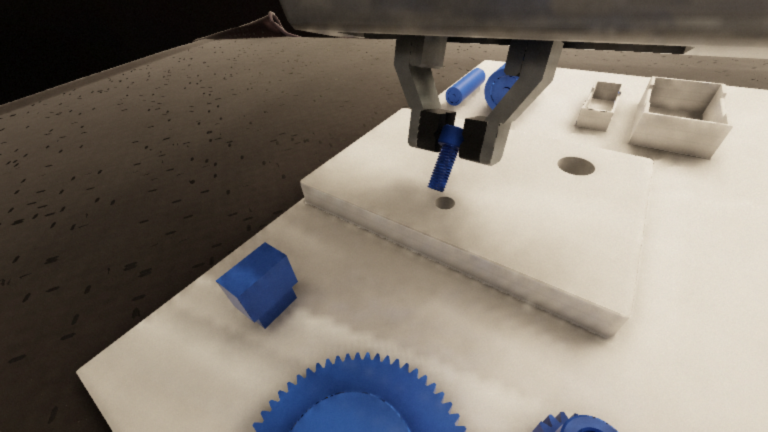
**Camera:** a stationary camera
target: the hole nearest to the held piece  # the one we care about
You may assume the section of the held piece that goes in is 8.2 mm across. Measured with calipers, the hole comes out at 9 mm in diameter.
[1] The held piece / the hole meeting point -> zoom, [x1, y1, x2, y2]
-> [370, 110, 480, 220]
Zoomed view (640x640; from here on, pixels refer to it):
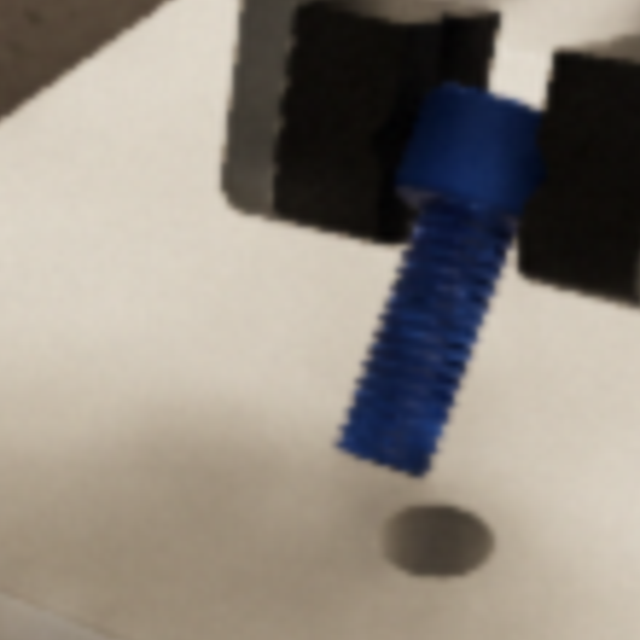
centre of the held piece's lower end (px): (380, 463)
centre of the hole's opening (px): (435, 539)
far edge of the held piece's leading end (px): (369, 461)
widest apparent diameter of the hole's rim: 115 px
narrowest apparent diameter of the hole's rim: 72 px
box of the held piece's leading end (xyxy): [331, 446, 429, 480]
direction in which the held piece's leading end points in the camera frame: [-0.33, 0.94, 0.10]
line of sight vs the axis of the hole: 50 deg
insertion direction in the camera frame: [0.08, 0.74, 0.67]
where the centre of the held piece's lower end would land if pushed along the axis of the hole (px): (377, 518)
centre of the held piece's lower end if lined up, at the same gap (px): (438, 484)

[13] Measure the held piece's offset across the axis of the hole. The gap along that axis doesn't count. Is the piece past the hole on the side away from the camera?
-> Yes

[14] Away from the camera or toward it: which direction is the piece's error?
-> Away from the camera.

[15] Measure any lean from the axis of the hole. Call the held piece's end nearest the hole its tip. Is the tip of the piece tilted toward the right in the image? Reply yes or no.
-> no

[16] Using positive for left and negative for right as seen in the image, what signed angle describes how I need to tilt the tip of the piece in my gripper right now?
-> -17°

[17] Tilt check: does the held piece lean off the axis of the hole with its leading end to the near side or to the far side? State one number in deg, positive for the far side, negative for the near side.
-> -39

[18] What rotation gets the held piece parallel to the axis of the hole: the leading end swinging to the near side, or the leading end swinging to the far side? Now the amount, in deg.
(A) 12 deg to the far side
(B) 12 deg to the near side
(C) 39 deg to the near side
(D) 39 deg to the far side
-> D

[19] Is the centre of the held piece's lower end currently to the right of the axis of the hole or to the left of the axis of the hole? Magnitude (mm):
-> left, 4.6 mm

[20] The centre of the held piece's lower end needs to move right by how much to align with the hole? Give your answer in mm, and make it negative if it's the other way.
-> 4.6
